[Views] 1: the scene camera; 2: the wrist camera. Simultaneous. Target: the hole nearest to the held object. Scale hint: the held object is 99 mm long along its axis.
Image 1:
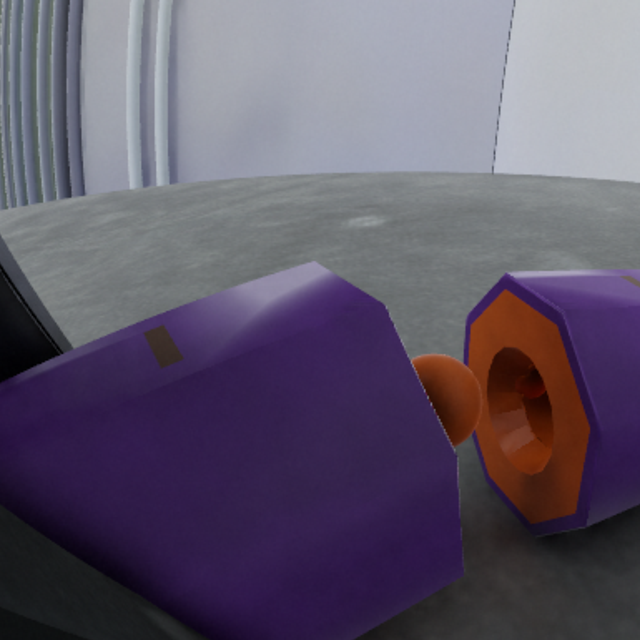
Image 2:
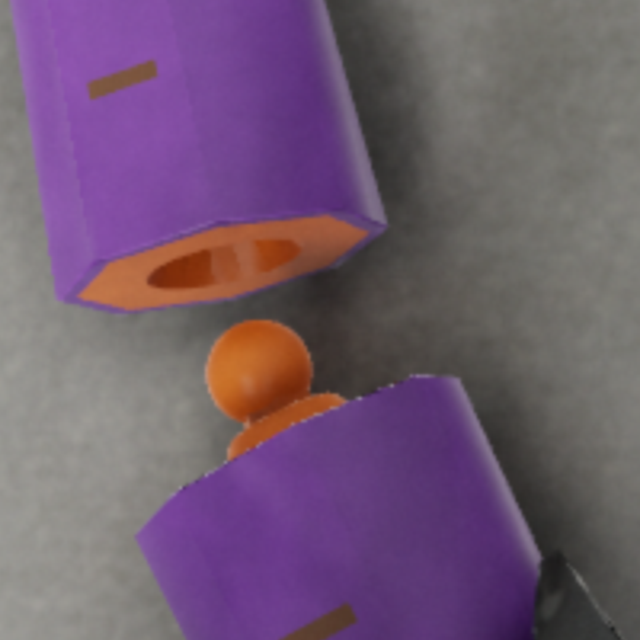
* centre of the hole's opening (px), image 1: [518, 410]
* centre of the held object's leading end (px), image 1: [471, 386]
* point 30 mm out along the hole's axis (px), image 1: [296, 464]
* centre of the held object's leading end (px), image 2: [237, 326]
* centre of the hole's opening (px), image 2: [224, 263]
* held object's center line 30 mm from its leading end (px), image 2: [362, 586]
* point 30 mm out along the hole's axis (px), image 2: [285, 532]
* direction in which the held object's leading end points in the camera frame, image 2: [-0.46, -0.86, 0.22]
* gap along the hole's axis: 8.6 mm
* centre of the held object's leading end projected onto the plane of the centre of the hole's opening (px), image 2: [219, 248]
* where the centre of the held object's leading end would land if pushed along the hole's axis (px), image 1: [533, 374]

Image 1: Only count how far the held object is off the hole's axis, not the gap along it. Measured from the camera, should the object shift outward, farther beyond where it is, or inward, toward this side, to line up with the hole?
Outward

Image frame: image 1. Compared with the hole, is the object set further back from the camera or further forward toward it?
Further forward

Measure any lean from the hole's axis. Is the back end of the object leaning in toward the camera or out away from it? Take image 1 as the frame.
toward

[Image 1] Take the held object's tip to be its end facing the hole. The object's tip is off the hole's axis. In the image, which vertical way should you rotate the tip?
Down

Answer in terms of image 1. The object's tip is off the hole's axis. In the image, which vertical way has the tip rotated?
Up

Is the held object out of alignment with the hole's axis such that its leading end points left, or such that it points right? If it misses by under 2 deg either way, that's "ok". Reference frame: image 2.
left

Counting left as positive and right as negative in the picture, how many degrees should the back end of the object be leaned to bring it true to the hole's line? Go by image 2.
12.7°
